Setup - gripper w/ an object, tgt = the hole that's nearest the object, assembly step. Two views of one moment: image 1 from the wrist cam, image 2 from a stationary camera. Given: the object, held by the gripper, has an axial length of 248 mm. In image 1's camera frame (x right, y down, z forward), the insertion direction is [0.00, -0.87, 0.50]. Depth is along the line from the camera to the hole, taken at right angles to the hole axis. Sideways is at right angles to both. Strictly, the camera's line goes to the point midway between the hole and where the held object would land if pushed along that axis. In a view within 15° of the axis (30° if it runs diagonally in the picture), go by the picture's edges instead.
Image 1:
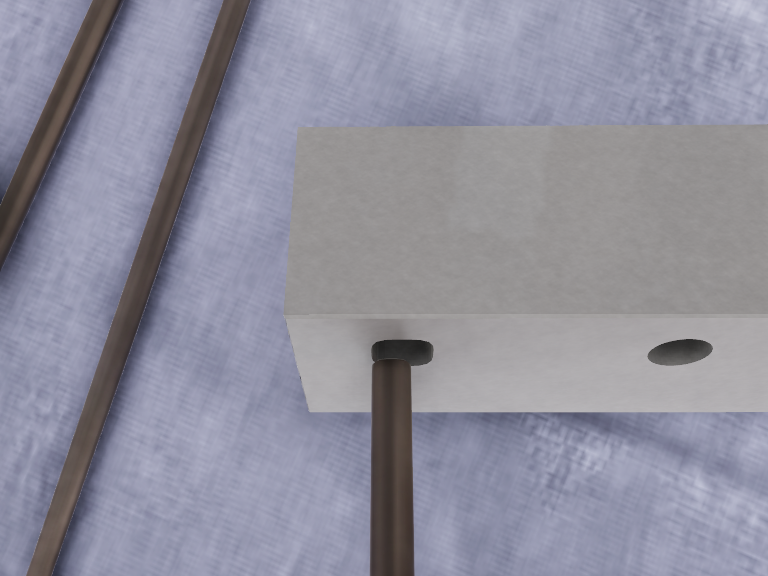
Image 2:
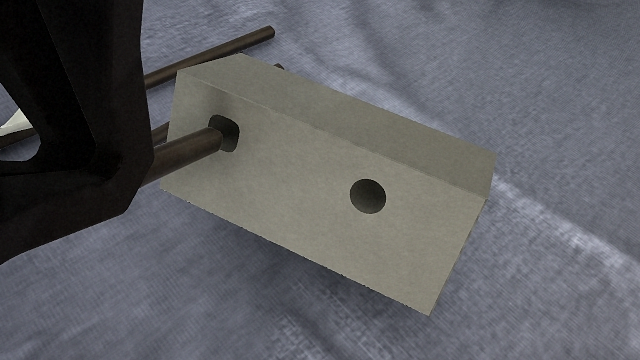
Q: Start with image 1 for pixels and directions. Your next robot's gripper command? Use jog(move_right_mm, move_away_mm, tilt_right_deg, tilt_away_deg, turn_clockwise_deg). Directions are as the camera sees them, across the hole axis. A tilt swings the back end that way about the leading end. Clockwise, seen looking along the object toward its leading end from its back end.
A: jog(1.8, -1.9, 0, 4, 0)
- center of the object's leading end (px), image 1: (391, 365)
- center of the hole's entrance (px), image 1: (402, 353)
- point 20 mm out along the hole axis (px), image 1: (403, 476)
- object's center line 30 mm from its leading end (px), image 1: (391, 556)
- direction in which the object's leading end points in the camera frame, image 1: [0.00, -0.83, 0.55]
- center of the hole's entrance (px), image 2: (222, 133)
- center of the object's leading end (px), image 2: (213, 138)
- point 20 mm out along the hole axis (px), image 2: (180, 155)
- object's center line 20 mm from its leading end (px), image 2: (171, 156)
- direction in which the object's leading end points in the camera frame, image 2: [0.33, -0.29, 0.90]
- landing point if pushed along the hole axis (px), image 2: (216, 137)
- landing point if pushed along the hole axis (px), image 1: (391, 358)
